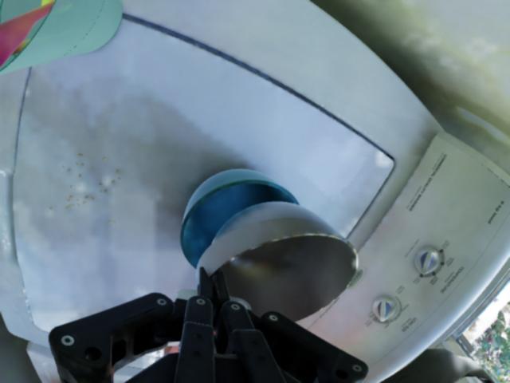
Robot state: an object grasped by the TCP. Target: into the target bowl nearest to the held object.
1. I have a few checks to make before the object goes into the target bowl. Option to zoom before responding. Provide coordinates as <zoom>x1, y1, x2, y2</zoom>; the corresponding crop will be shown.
<zoom>120, 80, 360, 320</zoom>
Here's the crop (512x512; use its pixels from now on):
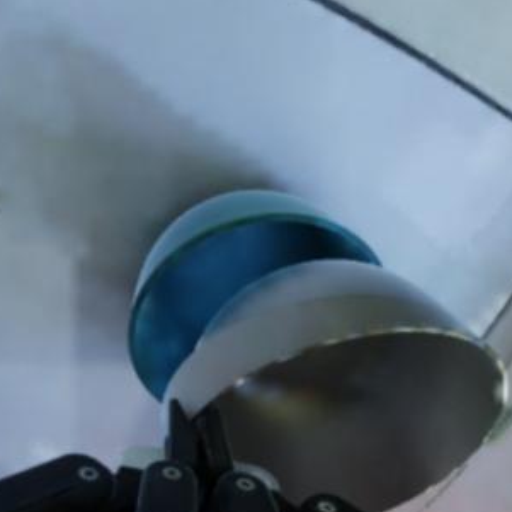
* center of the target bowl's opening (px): (265, 336)
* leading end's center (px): (305, 330)
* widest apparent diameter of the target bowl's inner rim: 255 px
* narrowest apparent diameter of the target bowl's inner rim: 193 px
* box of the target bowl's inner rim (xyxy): [135, 221, 384, 422]
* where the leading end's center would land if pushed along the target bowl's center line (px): (295, 308)
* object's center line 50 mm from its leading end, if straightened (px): (346, 421)
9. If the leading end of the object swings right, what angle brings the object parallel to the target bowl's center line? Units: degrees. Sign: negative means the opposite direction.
-3.5
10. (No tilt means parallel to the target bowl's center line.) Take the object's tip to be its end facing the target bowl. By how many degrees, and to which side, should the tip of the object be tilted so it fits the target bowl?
3.5° to the left
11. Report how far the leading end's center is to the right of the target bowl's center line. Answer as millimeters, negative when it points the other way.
16.4
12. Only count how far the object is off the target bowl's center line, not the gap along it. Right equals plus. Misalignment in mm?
16.4 mm
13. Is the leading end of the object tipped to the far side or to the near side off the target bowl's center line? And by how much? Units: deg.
near side, 3.8°
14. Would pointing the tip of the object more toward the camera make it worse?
Yes
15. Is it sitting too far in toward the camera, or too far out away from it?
Too far in toward the camera
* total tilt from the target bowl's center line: 5.2°
